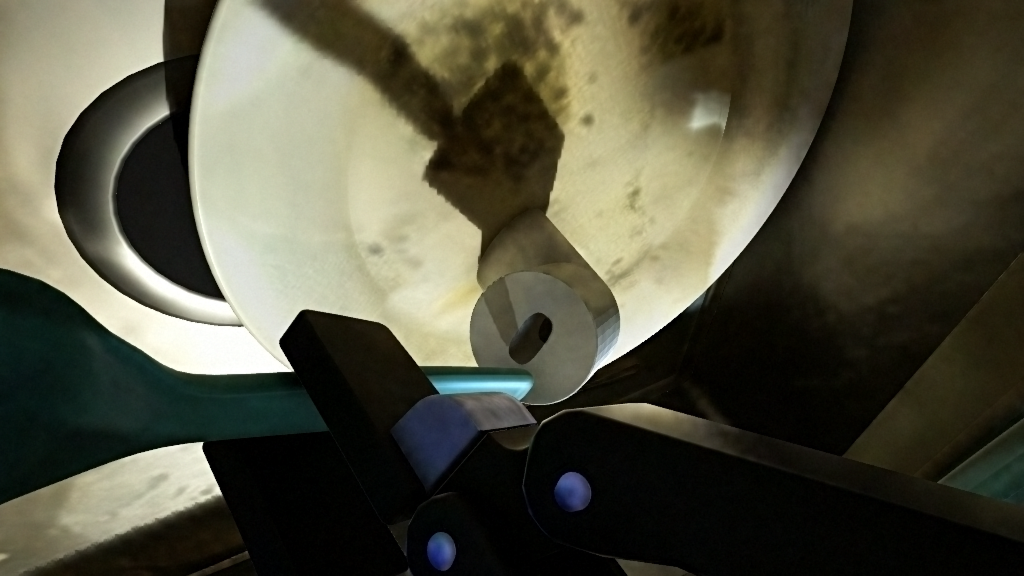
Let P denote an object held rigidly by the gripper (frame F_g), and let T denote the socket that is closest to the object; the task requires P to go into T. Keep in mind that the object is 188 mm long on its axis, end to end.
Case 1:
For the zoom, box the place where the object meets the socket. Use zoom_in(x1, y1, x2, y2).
zoom_in(360, 260, 630, 530)
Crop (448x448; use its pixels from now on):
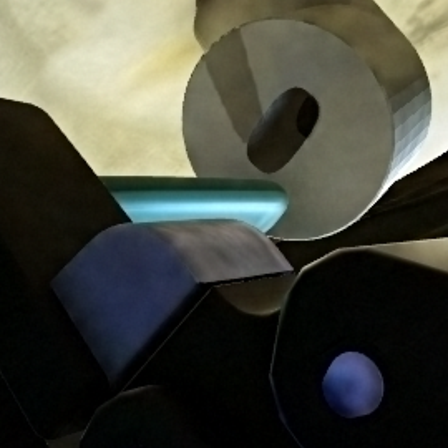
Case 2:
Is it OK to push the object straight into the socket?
Not yet. Swing the object's tail end 4.2 degrees right and 14.7 degrees toward the bottom of the picture, pivoting on its leading end. Shift the object 16.3 mm toward the top of the picture. Then guide it straight in.
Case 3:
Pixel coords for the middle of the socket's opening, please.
[281, 130]
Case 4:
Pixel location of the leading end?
[274, 211]
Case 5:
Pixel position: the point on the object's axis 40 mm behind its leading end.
[170, 218]
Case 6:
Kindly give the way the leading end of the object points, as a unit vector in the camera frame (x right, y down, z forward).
[0.44, 0.14, 0.89]
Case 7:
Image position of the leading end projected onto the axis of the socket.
[277, 133]
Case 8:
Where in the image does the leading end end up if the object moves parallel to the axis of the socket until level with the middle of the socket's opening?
[278, 208]
